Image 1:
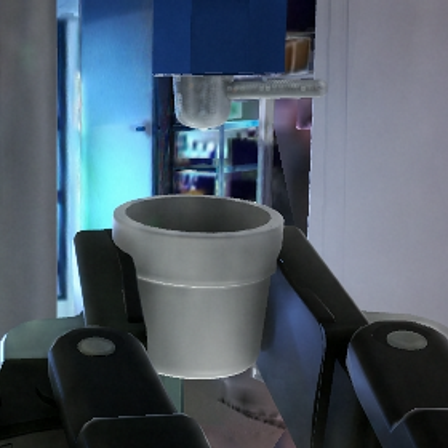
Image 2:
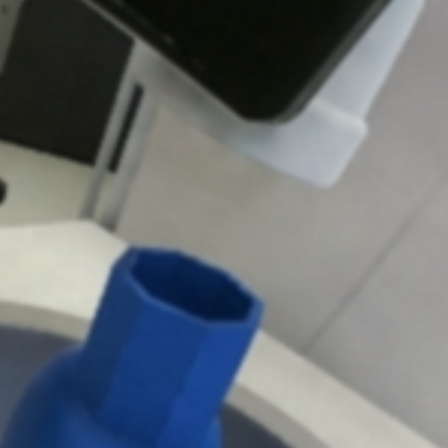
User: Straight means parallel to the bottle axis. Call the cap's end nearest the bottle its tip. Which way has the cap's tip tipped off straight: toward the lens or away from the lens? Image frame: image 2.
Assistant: Away from the lens, by 3°.
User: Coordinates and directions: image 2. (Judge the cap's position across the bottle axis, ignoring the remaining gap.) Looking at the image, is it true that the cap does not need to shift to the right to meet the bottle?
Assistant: No
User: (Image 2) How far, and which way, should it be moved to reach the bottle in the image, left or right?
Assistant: 2 mm right
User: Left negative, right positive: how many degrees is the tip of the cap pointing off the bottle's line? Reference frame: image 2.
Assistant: -9°
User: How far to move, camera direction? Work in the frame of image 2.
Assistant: 2 mm away from the camera.
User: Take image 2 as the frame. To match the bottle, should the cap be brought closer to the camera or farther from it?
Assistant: Farther
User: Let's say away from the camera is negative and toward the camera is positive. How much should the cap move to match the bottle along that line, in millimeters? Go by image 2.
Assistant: -2 mm
